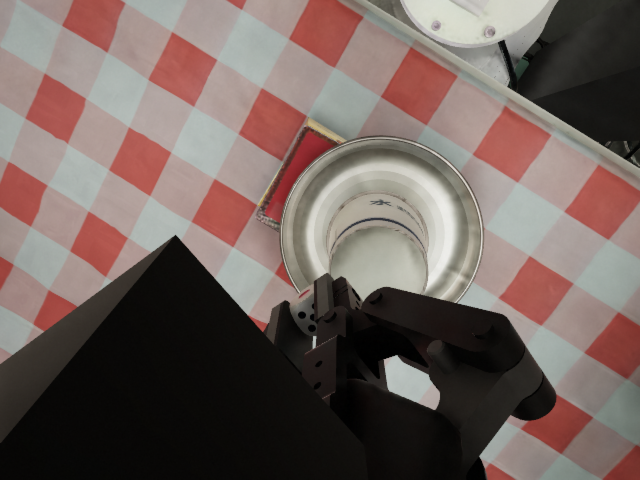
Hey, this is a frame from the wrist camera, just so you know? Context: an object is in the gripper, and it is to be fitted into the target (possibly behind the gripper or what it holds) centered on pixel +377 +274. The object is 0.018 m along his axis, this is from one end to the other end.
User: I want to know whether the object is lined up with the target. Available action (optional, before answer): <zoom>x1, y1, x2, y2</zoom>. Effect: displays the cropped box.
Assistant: <zoom>80, 70, 450, 440</zoom>
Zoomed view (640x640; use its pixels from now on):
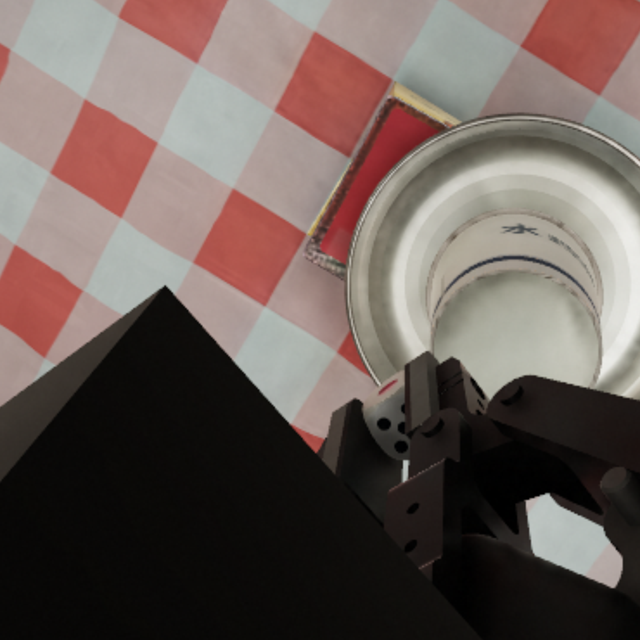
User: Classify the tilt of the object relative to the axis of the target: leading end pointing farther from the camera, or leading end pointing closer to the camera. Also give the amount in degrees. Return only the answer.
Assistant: 3° closer
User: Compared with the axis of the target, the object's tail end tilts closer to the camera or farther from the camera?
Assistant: Farther
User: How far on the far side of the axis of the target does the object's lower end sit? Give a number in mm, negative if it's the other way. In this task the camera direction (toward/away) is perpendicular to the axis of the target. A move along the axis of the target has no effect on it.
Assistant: 10
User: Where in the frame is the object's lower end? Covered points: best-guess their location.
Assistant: (410, 400)
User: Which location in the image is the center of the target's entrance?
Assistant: (514, 353)
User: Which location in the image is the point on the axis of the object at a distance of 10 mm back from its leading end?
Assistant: (407, 415)
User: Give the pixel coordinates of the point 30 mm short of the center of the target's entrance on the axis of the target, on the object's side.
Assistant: (515, 383)
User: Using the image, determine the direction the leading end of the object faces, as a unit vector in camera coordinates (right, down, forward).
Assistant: [0.08, -0.26, 0.96]
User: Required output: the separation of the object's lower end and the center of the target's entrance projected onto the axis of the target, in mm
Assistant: 31
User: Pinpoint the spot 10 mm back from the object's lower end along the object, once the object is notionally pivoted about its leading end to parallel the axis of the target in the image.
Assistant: (405, 413)
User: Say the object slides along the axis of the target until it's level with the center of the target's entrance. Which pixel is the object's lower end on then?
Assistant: (422, 368)
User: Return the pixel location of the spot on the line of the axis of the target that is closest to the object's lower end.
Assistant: (515, 384)
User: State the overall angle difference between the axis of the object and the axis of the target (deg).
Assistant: 4
